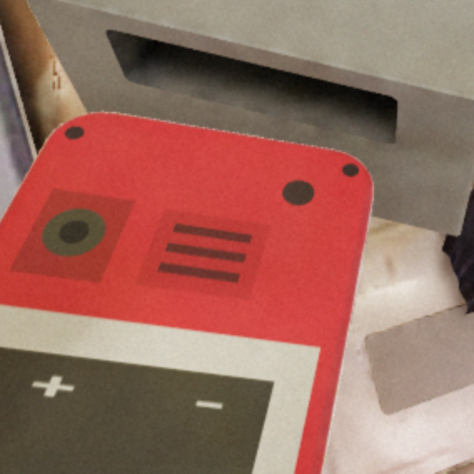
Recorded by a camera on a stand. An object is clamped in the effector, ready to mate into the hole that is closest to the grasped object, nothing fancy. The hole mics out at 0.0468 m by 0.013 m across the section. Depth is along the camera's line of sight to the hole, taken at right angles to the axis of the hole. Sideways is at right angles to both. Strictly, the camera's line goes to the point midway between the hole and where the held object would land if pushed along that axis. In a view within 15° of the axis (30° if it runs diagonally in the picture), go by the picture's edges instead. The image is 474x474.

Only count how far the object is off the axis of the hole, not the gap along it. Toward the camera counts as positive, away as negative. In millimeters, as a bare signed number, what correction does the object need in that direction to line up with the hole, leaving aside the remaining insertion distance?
1.6
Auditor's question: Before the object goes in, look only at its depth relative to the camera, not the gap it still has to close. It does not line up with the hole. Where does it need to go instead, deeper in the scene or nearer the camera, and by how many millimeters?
Nearer the camera, 1.6 mm
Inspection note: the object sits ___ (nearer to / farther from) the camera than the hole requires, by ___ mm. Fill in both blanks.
Farther from, 1.6 mm
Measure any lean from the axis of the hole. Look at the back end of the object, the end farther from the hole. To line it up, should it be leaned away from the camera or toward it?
Away
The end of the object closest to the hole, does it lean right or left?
It leans left.
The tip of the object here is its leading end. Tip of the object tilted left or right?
Left
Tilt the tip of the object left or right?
Right
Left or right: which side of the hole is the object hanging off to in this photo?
right
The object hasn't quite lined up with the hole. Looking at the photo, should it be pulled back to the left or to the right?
It should be pulled back to the left.
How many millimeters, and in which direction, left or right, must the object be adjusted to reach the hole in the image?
0.6 mm, left
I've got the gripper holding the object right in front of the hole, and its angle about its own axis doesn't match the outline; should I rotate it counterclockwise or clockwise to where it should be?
Rotate it 3° counterclockwise.
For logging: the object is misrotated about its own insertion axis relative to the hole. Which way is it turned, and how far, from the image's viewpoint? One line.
clockwise 3 degrees
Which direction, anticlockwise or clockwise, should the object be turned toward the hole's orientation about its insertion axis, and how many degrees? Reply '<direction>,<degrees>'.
anticlockwise,3
